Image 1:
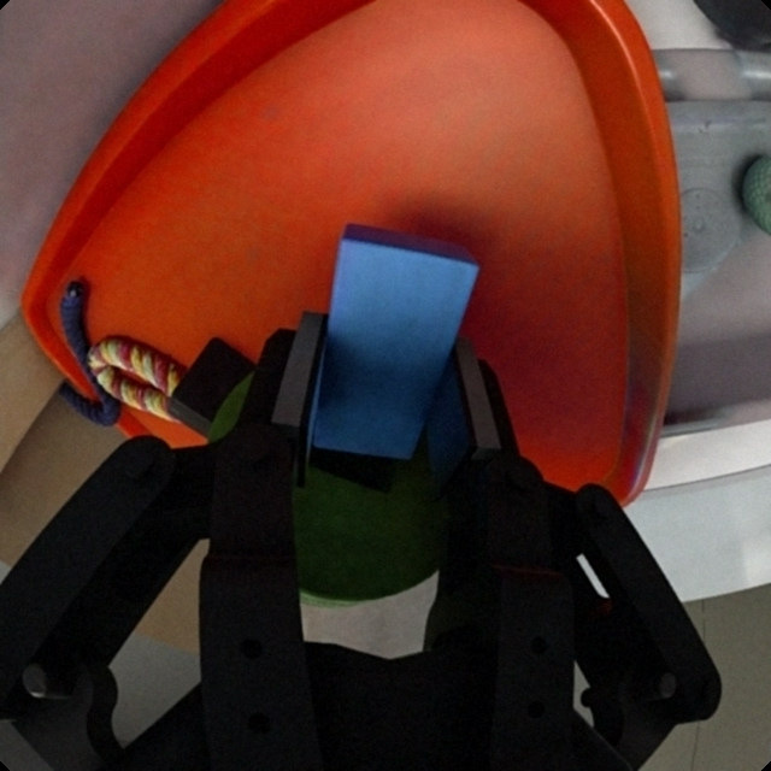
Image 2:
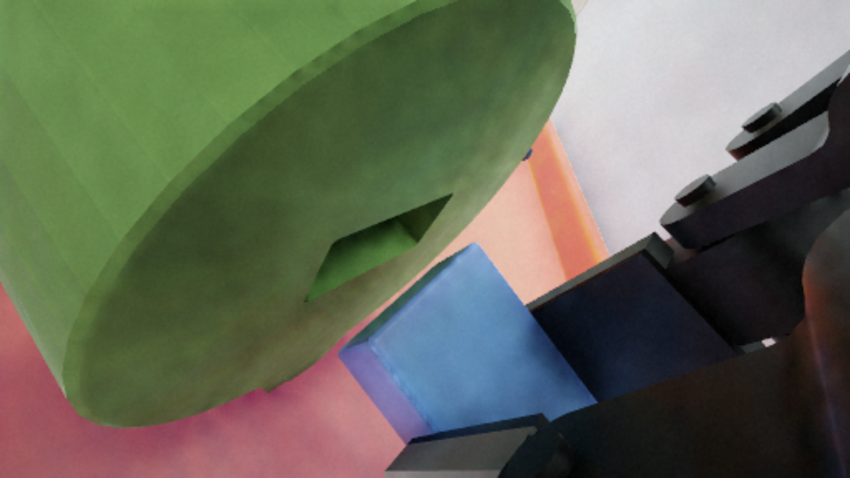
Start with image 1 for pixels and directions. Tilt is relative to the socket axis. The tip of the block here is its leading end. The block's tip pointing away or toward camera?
toward
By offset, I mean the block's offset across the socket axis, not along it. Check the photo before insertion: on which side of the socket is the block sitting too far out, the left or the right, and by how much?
The right, 1 mm
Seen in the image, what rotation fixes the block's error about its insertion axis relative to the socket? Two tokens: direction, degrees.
clockwise 10.9
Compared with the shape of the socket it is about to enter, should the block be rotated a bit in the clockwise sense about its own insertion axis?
Yes
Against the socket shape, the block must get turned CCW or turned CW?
CW
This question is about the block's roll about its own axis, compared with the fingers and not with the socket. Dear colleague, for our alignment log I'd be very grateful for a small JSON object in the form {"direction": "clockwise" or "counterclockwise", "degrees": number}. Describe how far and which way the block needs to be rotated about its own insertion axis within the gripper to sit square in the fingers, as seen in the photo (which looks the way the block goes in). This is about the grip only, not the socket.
{"direction": "counterclockwise", "degrees": 1.8}
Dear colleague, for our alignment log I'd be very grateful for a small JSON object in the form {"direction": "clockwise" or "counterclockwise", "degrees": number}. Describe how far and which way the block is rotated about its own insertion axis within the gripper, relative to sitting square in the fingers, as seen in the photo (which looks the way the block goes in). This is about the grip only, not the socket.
{"direction": "clockwise", "degrees": 1.8}
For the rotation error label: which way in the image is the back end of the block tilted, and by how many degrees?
Left, 8.5°
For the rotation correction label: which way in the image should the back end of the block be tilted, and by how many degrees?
Right, 8.5°
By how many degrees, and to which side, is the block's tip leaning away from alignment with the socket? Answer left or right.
8.5 degrees, right
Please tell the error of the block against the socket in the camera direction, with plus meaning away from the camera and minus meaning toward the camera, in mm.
+2 mm
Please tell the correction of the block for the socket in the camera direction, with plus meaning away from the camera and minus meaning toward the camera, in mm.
-2 mm
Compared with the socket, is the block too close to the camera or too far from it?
Too far
